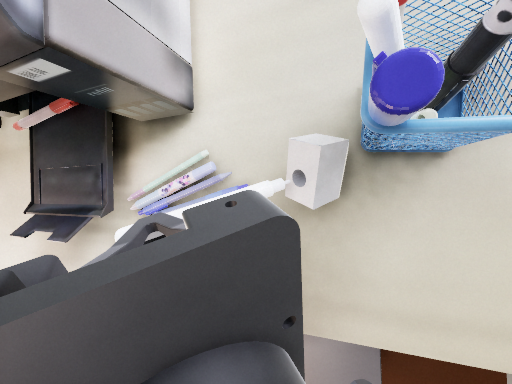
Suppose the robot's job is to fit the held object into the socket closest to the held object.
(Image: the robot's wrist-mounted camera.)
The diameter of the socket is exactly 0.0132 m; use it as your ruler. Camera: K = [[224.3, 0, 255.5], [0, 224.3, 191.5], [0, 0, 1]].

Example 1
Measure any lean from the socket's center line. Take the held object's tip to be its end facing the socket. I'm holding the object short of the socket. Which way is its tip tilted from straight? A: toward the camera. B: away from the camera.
A
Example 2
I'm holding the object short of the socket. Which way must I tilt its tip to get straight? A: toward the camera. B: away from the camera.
B
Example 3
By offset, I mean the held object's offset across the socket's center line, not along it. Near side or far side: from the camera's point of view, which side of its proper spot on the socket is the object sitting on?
Far side
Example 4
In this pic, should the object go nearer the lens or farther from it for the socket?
Nearer
